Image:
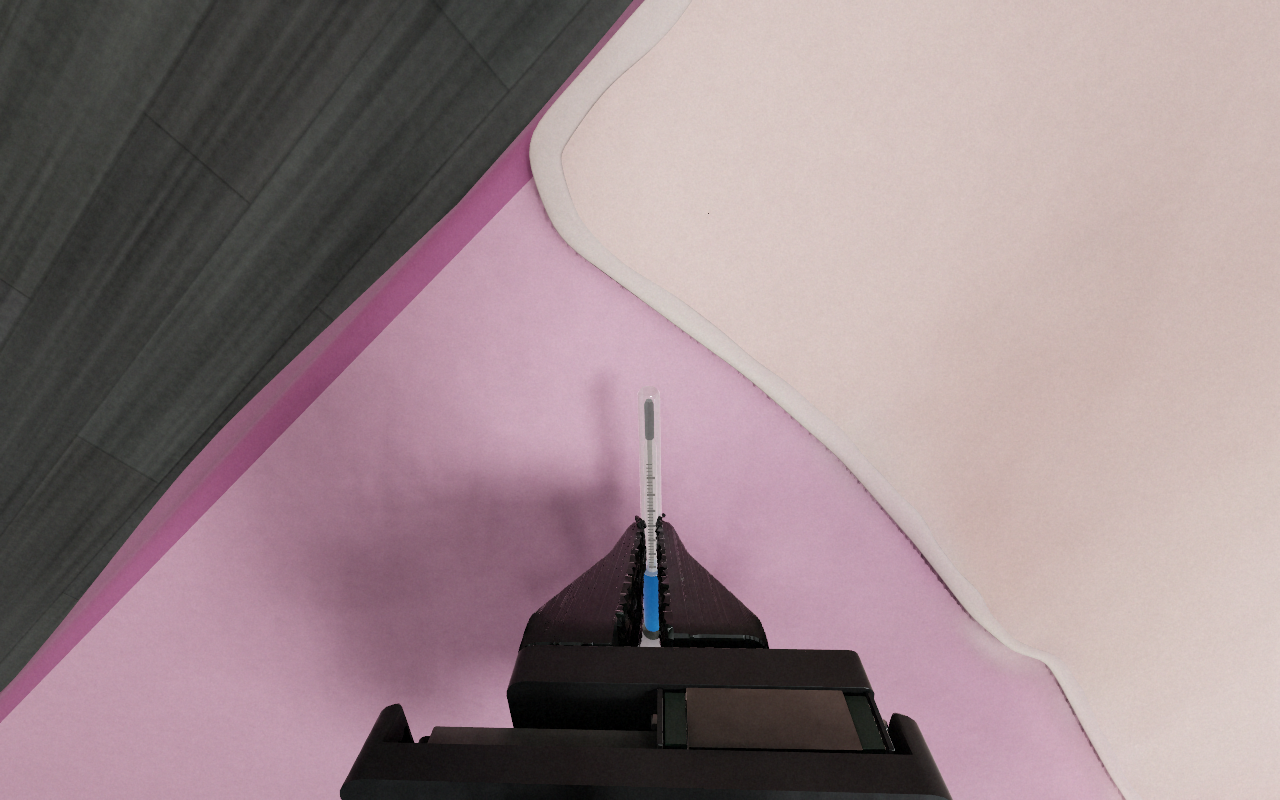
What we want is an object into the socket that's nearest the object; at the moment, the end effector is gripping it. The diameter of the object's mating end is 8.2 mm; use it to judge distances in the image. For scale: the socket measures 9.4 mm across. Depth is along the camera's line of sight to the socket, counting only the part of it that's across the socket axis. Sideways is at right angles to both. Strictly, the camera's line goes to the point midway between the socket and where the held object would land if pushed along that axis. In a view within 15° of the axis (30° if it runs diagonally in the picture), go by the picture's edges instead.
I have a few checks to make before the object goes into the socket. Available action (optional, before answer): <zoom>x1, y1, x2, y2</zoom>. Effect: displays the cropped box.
<zoom>600, 570, 700, 670</zoom>
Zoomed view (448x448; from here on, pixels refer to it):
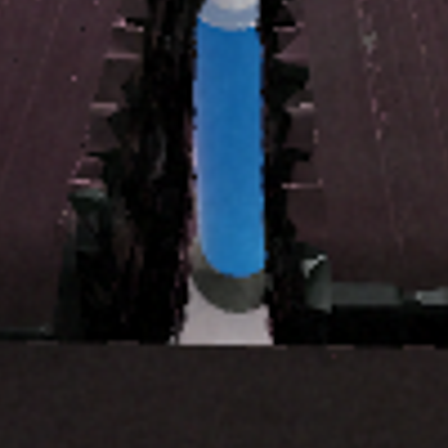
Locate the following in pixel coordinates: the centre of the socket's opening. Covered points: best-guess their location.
[234, 263]
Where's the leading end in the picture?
[239, 242]
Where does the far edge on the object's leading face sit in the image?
[255, 209]
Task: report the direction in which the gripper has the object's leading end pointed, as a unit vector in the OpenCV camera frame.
[0.03, 0.82, 0.58]
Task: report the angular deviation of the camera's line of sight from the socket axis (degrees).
23.0°
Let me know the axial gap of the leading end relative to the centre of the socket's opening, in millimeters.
1 mm
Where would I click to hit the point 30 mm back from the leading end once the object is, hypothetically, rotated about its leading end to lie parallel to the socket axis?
[301, 115]
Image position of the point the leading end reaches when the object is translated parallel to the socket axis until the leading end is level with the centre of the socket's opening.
[236, 247]
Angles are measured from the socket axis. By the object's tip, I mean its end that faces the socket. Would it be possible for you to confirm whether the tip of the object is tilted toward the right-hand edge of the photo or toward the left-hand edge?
It is tilted toward the right-hand edge.
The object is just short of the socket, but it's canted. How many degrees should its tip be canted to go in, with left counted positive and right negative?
+14.2°
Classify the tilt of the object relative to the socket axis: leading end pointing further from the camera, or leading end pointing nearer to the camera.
Nearer
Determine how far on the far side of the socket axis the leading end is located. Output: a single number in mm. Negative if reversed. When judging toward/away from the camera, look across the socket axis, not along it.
2
